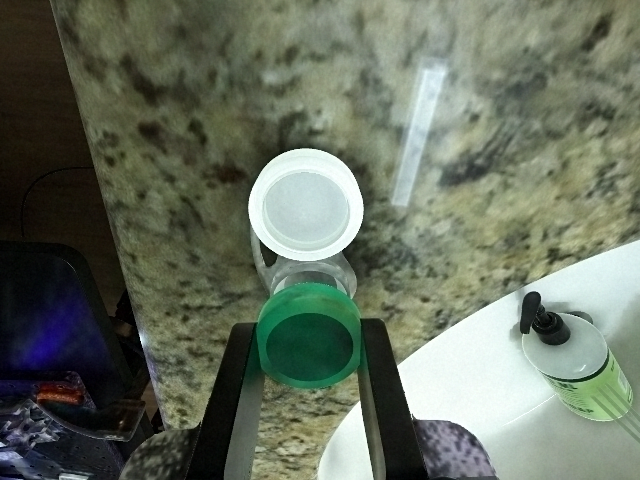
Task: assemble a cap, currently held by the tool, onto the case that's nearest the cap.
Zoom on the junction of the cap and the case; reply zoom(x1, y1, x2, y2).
zoom(220, 250, 390, 420)
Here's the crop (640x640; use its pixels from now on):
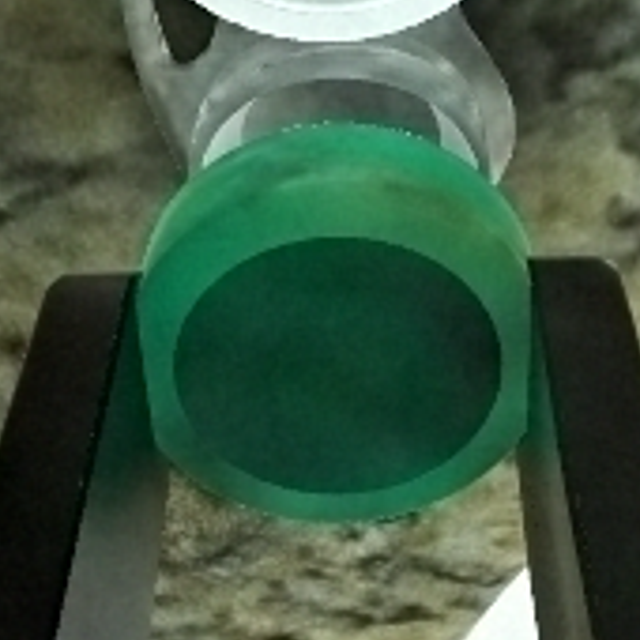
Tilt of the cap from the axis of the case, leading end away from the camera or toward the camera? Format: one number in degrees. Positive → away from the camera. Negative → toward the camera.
+8
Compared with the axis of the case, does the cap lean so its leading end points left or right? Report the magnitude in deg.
left, 1°
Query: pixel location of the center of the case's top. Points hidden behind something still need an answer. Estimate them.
[339, 191]
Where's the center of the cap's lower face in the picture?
[339, 290]
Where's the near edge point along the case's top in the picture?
[342, 66]
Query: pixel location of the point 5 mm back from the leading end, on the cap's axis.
[338, 333]
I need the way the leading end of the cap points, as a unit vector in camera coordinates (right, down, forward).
[-0.03, -0.38, 0.92]
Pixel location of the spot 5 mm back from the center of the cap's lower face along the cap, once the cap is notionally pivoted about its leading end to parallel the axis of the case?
[338, 340]
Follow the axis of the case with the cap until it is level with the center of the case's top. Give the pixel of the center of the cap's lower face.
[341, 189]
